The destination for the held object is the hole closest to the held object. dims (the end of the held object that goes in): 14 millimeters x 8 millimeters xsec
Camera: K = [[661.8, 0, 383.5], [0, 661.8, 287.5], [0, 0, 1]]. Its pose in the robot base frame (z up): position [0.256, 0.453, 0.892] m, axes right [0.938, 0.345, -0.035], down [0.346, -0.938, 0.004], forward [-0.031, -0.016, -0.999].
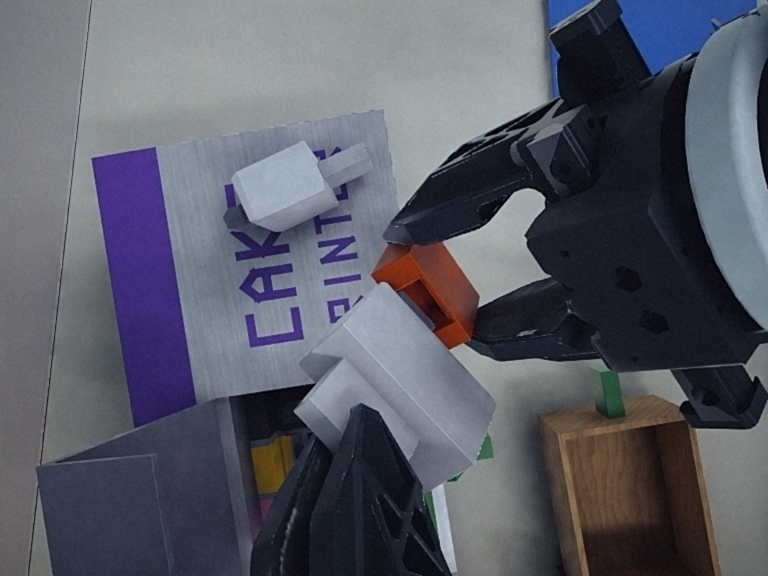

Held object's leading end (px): (412, 311)
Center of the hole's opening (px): (421, 306)
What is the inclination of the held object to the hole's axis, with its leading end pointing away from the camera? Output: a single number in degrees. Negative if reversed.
+1
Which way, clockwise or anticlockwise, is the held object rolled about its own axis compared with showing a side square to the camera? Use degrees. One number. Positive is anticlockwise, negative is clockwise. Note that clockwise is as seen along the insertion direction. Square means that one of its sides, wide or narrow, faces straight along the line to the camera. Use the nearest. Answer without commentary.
-12
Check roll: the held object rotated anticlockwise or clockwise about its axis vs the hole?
Anticlockwise
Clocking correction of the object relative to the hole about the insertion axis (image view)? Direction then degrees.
CW 11 deg
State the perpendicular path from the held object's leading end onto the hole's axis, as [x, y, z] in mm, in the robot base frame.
[1.8, 0.2, 0.2]
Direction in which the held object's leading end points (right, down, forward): [0.35, -0.38, 0.85]
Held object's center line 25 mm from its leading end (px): (381, 352)
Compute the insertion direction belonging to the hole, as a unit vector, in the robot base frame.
[0.03, 0.49, -0.87]
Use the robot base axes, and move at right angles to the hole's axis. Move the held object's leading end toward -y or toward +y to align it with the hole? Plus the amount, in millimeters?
0 mm
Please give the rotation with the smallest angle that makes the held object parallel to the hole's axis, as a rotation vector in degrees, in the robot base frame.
[1, 7, 4]
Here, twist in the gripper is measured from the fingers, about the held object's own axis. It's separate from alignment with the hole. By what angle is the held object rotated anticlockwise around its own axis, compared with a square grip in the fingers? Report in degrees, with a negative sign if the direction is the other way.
+6
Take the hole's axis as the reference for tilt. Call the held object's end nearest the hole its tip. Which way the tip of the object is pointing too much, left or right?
It points too much to the right.
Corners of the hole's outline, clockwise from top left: (391, 293), (419, 277), (451, 320), (422, 335)
